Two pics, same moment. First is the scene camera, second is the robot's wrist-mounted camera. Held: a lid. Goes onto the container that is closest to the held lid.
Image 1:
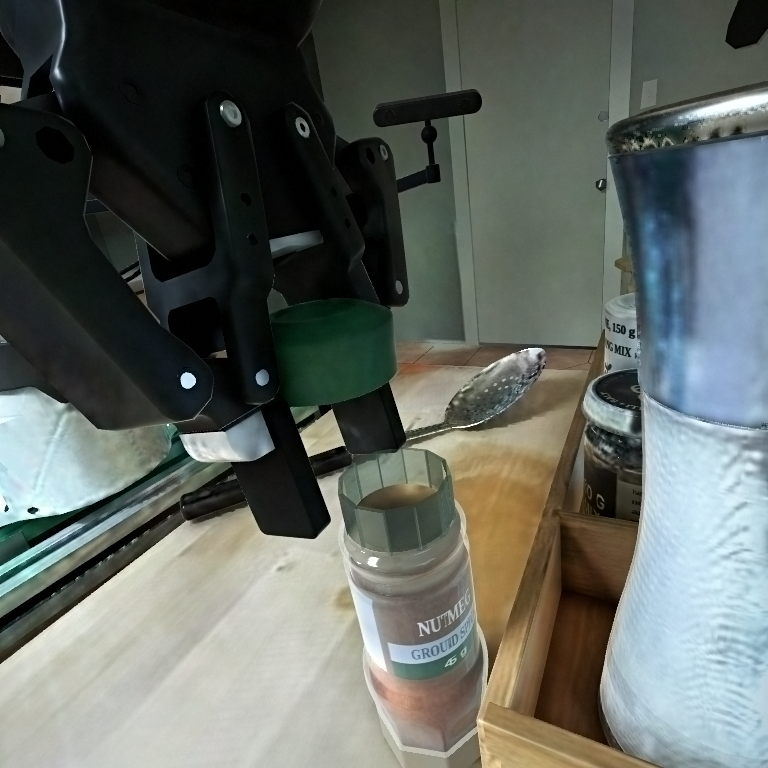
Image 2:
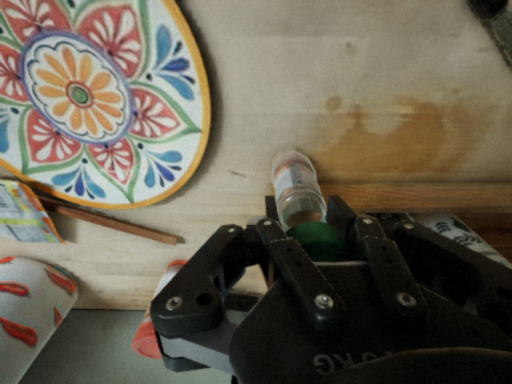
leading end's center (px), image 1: (328, 377)
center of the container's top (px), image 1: (393, 476)
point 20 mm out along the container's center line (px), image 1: (383, 417)
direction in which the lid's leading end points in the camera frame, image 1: [0.14, 0.92, 0.37]
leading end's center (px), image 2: (310, 246)
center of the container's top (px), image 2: (305, 226)
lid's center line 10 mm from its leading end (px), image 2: (313, 259)
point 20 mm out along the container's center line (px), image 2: (310, 245)
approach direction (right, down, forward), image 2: [0.02, -0.54, 0.84]
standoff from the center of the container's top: 33.5 mm
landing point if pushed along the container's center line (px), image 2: (301, 212)
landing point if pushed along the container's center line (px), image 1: (349, 477)
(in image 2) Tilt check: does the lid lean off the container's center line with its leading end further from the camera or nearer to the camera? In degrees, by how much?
nearer, 1°
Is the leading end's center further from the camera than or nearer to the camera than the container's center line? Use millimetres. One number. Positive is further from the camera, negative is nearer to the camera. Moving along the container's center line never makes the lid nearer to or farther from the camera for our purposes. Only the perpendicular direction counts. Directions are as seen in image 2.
-14.0
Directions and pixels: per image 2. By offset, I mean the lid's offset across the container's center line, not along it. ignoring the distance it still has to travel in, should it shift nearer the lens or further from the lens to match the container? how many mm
further from the lens, 14.0 mm
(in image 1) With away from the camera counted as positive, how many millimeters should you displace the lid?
-4.7 mm
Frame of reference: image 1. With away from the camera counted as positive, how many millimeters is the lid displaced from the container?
4.7 mm
